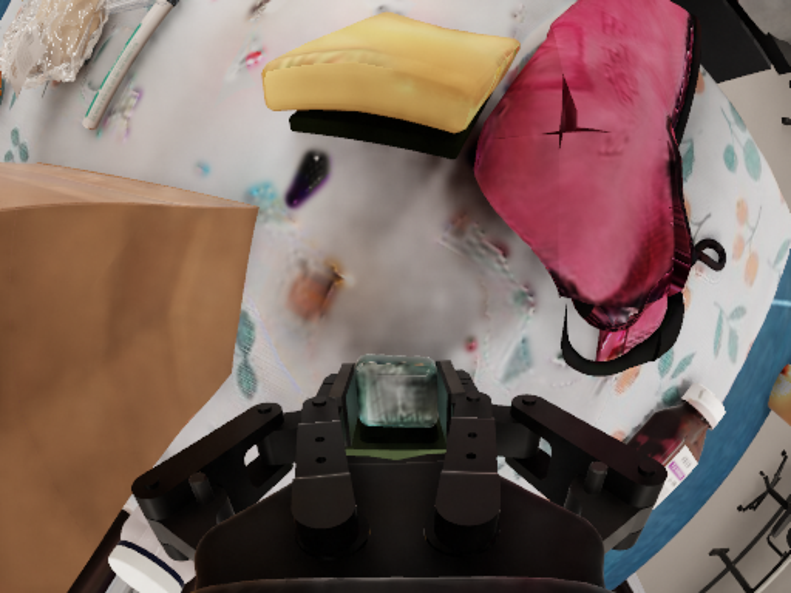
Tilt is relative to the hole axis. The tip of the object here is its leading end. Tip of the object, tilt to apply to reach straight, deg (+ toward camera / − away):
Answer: -5°
